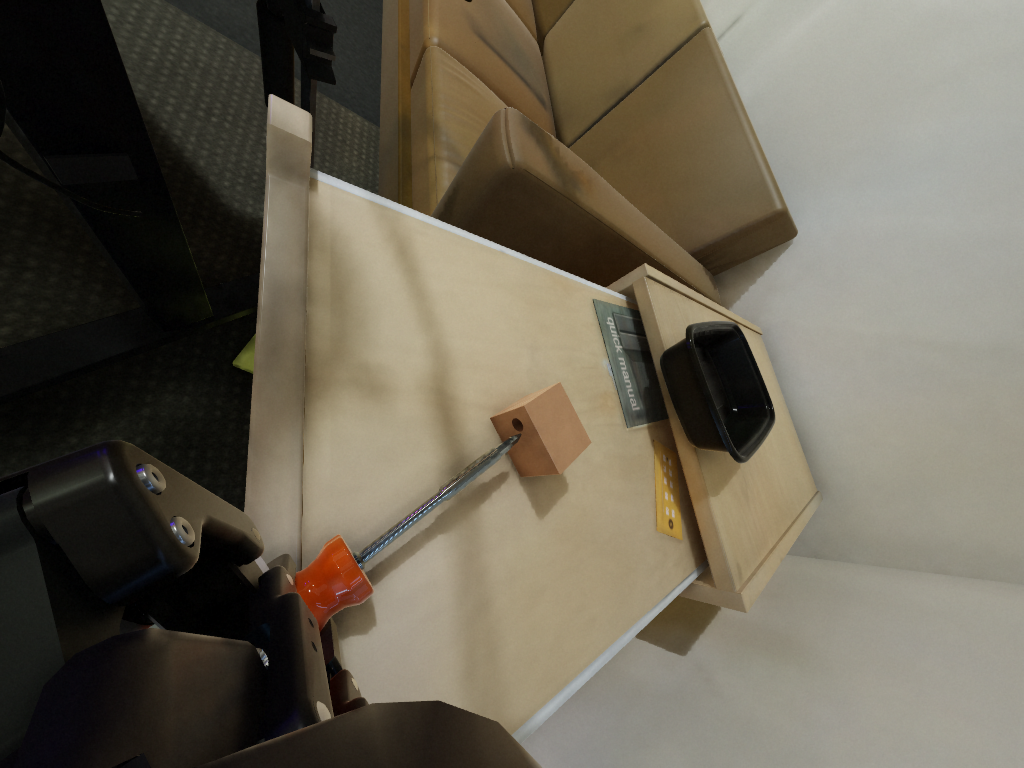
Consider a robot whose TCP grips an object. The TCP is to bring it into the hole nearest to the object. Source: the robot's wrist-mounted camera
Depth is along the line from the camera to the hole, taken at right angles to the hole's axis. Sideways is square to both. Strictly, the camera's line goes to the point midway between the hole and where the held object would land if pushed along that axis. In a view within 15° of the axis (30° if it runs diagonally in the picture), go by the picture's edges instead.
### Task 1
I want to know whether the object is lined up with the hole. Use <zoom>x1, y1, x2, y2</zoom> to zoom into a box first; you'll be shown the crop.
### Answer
<zoom>450, 380, 550, 480</zoom>
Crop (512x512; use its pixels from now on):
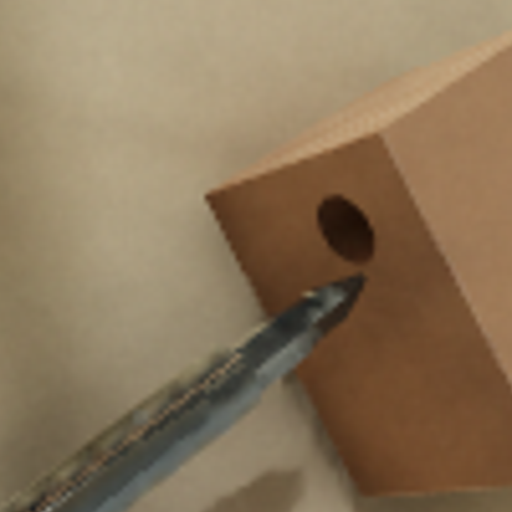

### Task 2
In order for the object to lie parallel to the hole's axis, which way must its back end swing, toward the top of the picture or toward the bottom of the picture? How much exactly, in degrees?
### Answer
up, 1°

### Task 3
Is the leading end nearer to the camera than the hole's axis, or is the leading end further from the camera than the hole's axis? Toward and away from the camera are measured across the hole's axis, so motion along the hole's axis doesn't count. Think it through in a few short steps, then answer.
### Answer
Leading end at (362, 277), hole at (346, 230)
Gap along the axis ≈ 4.4 mm
Pushed straight in, it lands at (384, 261)
Its miss has a component of 13.4 px nearer to the camera
Scale that way ≈ 4.79 px/mm
Offset = 13.4 / 4.79 = 2.8 mm
So: nearer

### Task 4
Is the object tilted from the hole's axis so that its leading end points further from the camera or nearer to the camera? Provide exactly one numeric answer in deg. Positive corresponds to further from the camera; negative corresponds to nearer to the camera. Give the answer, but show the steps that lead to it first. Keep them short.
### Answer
If it were straight, the object would be seen about 53° from end-on
It's seen about 58° from end-on
Its back end leans 58 - 53 = 5° further from the camera, so its leading end points nearer to the camera
So: -5

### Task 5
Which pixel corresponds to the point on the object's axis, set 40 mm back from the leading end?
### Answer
(119, 467)

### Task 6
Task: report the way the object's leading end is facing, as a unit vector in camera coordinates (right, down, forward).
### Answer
[0.69, -0.43, 0.58]

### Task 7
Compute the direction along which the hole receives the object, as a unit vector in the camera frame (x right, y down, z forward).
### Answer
[0.66, -0.37, 0.66]

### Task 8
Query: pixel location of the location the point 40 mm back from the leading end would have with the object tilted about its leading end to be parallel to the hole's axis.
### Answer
(127, 453)

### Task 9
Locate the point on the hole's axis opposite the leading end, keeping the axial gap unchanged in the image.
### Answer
(323, 245)
